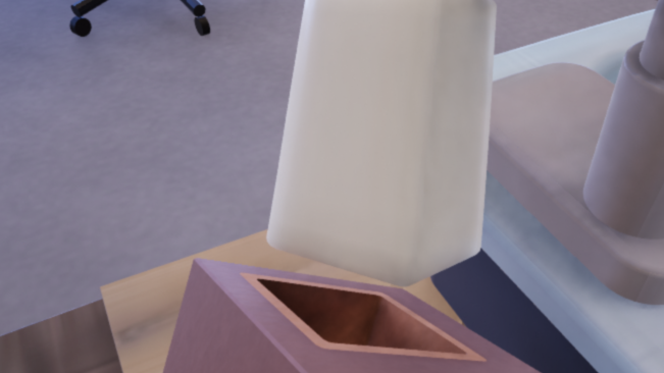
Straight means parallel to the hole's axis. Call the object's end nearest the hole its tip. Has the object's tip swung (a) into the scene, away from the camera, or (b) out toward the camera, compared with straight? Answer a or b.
a
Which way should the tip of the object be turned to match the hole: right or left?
Left
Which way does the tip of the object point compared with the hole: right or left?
Right
